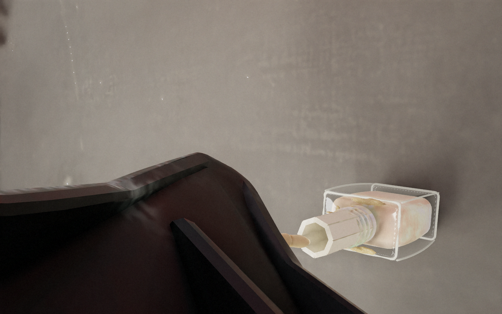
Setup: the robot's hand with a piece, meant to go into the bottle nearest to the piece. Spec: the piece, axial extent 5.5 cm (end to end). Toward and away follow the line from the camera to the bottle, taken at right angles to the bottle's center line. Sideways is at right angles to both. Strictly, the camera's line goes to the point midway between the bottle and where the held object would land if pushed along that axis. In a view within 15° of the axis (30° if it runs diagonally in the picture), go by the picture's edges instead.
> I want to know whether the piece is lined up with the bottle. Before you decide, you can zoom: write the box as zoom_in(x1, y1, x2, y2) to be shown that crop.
zoom_in(270, 180, 370, 280)
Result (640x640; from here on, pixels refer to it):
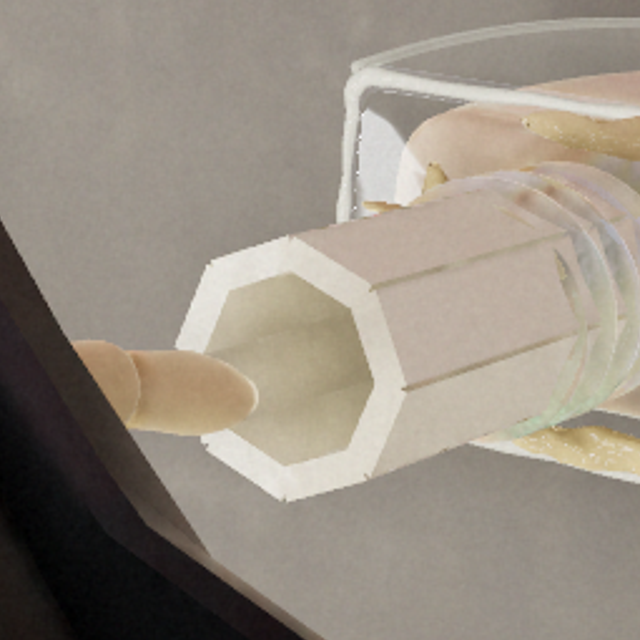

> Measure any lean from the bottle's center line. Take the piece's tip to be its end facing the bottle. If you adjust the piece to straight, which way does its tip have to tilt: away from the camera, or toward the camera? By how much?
Toward the camera, 6.1 degrees

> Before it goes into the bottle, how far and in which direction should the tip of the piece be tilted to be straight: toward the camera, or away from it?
6.1° toward the camera

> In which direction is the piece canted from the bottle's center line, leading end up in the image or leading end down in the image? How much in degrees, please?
9.6° down

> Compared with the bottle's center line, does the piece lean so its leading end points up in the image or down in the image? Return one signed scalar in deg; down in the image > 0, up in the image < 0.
9.6

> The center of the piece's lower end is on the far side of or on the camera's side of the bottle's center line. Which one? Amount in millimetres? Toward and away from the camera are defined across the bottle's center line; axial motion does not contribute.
0.4 mm to the camera's side

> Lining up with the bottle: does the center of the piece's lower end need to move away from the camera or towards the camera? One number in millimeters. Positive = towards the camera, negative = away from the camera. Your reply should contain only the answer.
-0.4

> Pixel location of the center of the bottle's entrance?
(288, 368)

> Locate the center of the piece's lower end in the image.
(233, 395)

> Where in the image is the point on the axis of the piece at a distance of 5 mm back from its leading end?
(171, 391)

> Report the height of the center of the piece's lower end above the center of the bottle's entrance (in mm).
5.3

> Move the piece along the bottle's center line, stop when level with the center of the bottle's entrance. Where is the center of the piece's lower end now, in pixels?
(299, 374)
